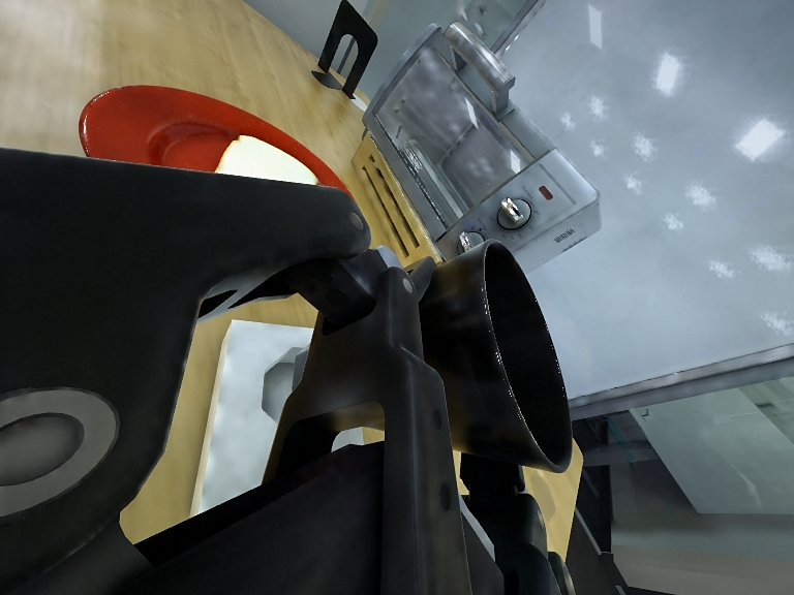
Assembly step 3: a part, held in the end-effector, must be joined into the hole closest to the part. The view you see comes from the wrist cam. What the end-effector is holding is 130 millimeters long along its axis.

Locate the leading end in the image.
(328, 374)
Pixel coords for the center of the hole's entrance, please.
(308, 386)
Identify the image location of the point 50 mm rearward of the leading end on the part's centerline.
(377, 365)
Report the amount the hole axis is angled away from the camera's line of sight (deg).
25 degrees
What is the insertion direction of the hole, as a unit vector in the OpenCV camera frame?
[-0.62, 0.51, 0.60]
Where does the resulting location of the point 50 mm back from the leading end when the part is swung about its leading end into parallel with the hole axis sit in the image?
(367, 346)
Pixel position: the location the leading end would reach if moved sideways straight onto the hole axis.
(316, 380)
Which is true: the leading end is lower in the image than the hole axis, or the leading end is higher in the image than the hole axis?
Higher
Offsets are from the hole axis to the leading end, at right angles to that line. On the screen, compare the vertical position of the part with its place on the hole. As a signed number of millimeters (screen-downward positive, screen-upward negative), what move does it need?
+6 mm
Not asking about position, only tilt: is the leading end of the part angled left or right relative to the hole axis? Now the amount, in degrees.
Left, 10 degrees
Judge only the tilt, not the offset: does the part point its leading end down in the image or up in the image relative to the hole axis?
Up
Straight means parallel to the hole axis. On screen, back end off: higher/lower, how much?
Lower, 10°
